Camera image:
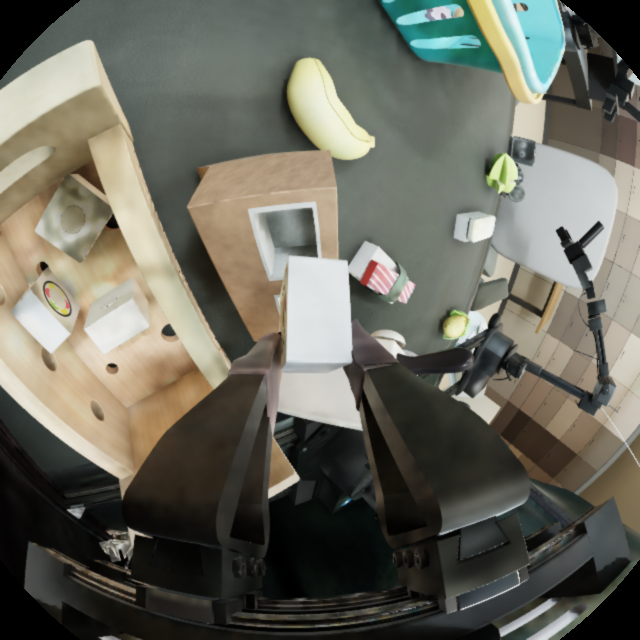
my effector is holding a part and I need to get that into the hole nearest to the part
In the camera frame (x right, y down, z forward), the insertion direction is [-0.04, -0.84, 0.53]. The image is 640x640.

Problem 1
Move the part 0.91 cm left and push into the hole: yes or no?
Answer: No. Swing the part's back end 16.1° closer to the camera, pivoting on its leading end. Turn it 15.0° counterclockwise, as seen from its back end. Then make that move, and slide it straight in.
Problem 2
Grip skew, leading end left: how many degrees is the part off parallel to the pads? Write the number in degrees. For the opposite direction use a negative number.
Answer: -2.5
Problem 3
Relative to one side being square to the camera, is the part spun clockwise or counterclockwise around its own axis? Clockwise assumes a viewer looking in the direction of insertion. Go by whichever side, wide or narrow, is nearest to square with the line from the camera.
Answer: Clockwise
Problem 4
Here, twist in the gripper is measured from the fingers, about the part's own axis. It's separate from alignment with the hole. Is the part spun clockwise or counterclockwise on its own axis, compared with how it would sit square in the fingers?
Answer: Clockwise
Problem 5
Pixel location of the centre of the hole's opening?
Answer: [289, 246]
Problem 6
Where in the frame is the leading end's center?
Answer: [309, 277]
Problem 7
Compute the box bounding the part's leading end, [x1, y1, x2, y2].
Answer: [280, 253, 347, 295]
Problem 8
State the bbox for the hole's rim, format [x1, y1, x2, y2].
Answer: [251, 207, 319, 277]
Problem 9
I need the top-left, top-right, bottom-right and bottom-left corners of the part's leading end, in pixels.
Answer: [288, 253], [347, 258], [324, 295], [280, 293]
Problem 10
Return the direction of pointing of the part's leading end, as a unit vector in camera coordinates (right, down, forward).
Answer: [-0.02, -0.96, 0.28]
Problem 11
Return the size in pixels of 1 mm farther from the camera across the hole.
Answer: 1.6
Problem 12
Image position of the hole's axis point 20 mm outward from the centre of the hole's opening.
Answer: [287, 279]
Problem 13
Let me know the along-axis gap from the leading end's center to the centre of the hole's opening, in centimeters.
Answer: 1.94 cm
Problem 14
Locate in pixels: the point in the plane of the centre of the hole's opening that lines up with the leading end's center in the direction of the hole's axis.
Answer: [309, 246]
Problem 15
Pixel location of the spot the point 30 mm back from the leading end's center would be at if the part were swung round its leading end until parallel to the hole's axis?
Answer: [310, 342]
